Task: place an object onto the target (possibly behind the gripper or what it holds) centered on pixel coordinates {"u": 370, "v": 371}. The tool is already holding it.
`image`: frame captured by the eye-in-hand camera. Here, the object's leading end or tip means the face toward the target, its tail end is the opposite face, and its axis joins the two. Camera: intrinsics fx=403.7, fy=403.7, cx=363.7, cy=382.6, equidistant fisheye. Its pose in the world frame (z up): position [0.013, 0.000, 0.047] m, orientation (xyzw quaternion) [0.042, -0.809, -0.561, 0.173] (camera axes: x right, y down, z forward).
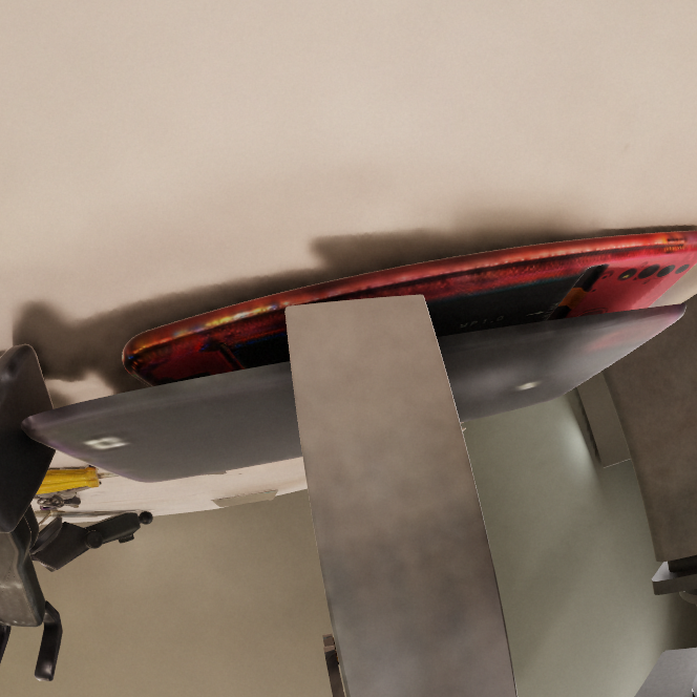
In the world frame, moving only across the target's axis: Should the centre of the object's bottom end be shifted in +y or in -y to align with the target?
+y
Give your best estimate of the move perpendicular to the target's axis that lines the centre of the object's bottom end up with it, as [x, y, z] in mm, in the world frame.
[-0.6, 3.1, 0.0]
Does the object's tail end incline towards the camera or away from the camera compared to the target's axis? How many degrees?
0°
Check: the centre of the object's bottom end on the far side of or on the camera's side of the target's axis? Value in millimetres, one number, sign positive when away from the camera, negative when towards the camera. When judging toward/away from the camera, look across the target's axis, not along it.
-3.1
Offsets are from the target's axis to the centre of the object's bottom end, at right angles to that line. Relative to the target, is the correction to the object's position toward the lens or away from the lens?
Away from the lens
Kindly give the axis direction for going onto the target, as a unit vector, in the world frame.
[0.00, 0.00, -1.00]
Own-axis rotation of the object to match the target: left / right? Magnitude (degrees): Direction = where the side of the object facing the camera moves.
Left, 7°
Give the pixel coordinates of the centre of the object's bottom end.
(382, 408)
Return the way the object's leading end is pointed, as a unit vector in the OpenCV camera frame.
[-0.23, -0.92, 0.31]
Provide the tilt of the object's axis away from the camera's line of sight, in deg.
76°
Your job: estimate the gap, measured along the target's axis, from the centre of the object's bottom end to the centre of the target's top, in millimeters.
11.9 mm
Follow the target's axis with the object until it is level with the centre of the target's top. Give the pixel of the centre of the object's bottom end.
(371, 367)
